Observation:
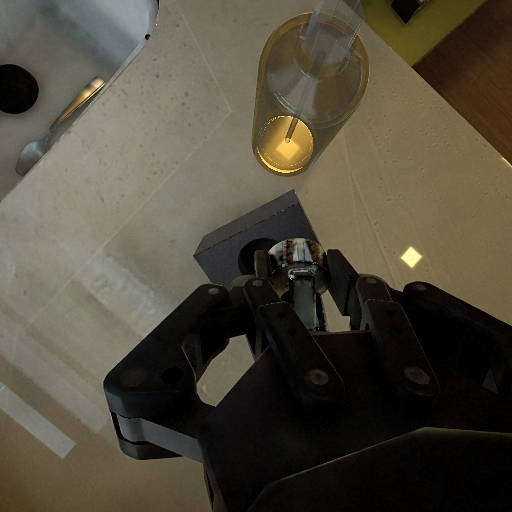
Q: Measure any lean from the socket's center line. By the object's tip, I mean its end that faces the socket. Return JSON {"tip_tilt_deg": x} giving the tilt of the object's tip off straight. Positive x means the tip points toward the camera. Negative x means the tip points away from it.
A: {"tip_tilt_deg": 21}

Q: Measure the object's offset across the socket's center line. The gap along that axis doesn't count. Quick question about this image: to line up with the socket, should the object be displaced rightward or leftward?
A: It should be displaced leftward.

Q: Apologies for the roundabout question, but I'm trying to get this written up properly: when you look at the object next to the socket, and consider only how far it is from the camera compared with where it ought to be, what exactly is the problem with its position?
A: It's too close to the camera
